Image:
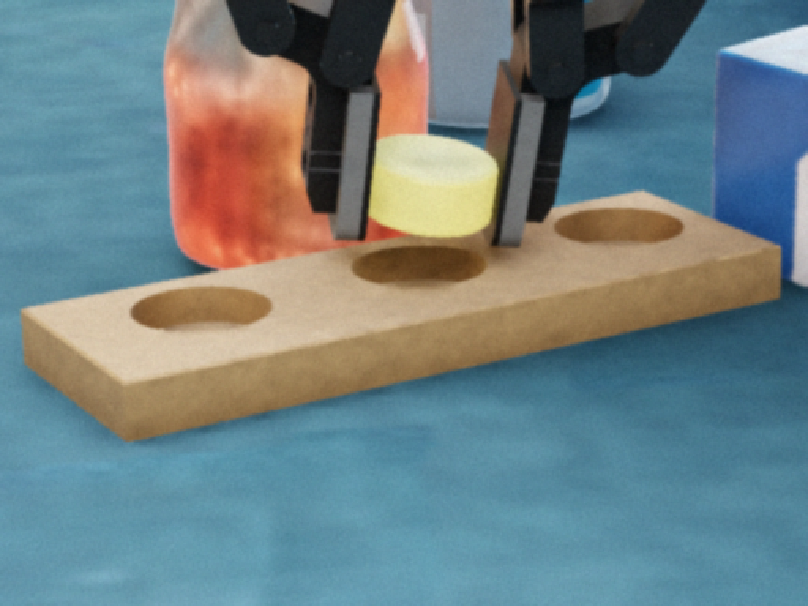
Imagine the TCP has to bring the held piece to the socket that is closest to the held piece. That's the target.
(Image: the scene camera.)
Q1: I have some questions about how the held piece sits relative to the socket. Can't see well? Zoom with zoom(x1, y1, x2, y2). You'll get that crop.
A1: zoom(250, 60, 560, 370)
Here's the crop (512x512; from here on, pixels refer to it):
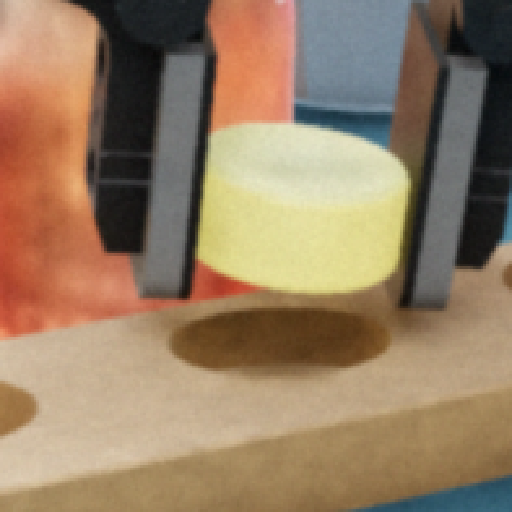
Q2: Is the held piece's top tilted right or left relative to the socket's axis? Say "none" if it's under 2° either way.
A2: Right
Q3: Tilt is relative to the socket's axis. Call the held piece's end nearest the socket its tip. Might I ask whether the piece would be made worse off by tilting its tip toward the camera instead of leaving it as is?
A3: No
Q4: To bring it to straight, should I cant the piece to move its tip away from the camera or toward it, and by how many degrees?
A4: Tip toward the camera, 5°
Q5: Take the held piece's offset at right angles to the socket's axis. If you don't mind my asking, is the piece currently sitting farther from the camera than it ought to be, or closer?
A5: farther
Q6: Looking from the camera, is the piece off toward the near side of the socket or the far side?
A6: Far side
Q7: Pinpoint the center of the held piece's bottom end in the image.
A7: [289, 253]
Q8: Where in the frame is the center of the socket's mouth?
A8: [279, 340]
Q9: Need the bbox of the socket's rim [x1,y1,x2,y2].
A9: [167, 307, 391, 376]
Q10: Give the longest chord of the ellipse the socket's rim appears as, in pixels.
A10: 224
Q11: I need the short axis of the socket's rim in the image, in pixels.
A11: 69
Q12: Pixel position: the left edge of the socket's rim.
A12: [167, 343]
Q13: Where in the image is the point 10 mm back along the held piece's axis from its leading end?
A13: [299, 185]
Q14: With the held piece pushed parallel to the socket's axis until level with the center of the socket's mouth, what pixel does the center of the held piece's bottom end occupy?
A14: [291, 332]
